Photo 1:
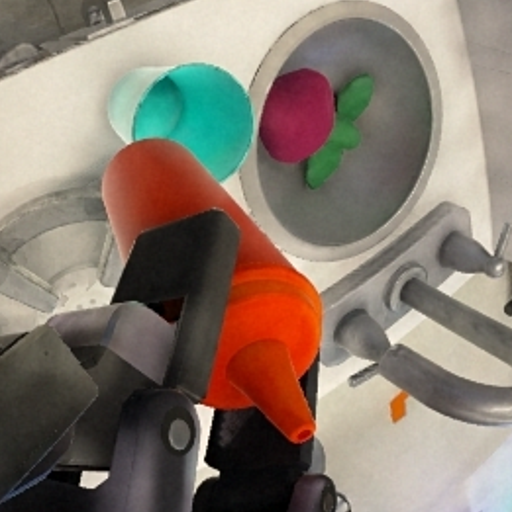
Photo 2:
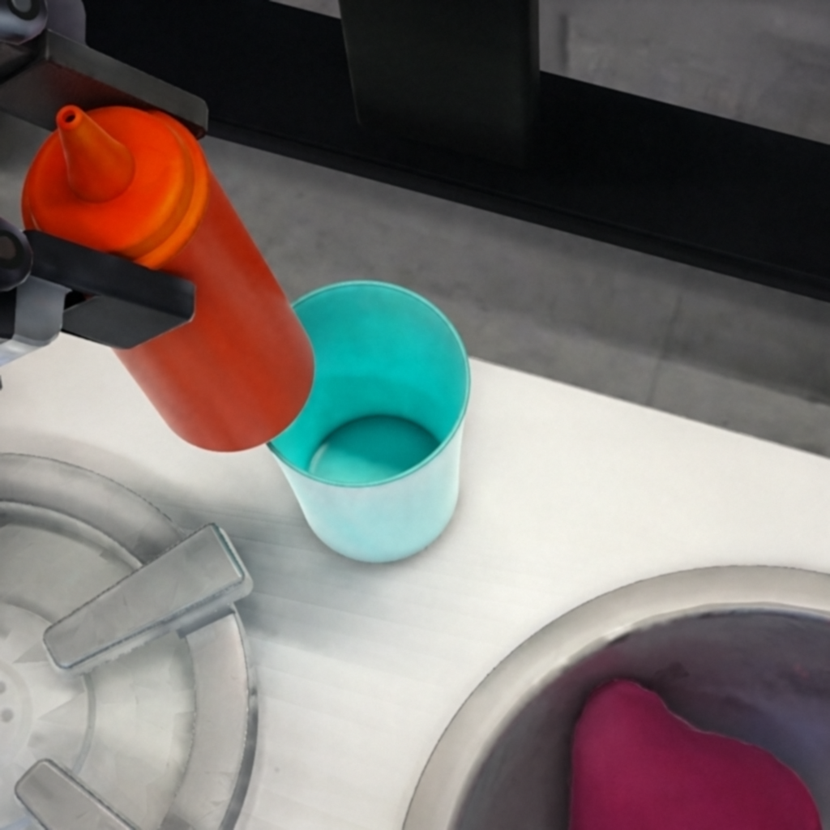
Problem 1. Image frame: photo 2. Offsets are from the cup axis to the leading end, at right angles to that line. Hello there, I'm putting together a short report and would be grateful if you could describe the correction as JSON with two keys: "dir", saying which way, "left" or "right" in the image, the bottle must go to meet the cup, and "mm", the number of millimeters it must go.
{"dir": "right", "mm": 25.3}

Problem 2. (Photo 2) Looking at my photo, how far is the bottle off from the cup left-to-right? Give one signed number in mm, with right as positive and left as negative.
-25.3 mm

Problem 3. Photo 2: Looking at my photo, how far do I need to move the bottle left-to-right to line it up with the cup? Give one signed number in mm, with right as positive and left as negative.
+25.3 mm

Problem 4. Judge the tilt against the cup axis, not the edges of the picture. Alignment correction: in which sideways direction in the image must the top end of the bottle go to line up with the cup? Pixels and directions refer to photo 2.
Right

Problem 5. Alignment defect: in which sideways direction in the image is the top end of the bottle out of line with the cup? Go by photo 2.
Left

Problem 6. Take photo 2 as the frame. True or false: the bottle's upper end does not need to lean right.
false
